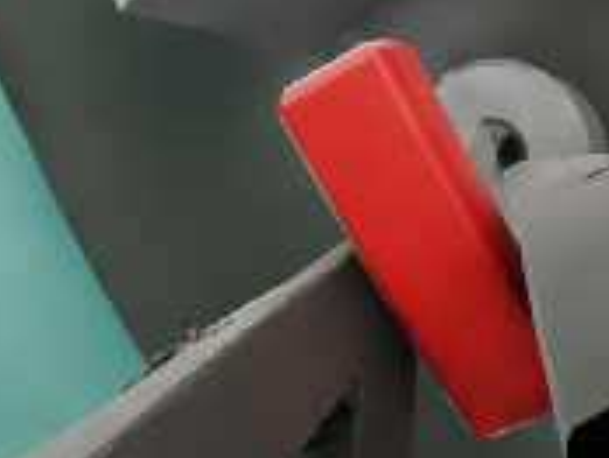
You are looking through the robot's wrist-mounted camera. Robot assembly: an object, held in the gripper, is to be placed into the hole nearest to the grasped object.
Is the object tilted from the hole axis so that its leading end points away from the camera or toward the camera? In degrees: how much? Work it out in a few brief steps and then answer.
Leading end at (472, 142)
50 mm back along its center line: (451, 204)
If it were straight, that would be at (354, 139)
The difference has a component of 88.3 px toward the camera
At about 6.44 px/mm, that's 88.3 / 6.44 = 13.7 mm
Its tail end leans asin(13.7 / 50) = 16° that way, so its leading end points away from the camera
=> Away, 16°

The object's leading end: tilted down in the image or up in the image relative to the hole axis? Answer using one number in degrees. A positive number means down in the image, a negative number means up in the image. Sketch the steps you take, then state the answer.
Leading end at (472, 142)
50 mm back along its center line: (451, 204)
If it were straight, that would be at (354, 139)
The difference has a component of 64.9 px down in the image
At about 7.16 px/mm, that's 64.9 / 7.16 = 9.1 mm
Its tail end leans asin(9.1 / 50) = 10° that way, so its leading end points up in the image
=> -10

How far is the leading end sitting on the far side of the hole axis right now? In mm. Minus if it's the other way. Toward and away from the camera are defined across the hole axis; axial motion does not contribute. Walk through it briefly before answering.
Leading end at (472, 142), hole at (489, 156)
Gap along the axis ≈ 6.0 mm
Pushed straight in, it lands at (481, 142)
Its miss has a component of 7.4 px away from the camera
Scale that way ≈ 4.29 px/mm
Offset = 7.4 / 4.29 = 1.7 mm
=> 1.7
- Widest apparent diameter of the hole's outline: 75 px
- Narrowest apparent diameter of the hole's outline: 70 px
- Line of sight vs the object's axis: 10°
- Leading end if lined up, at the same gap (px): (480, 156)
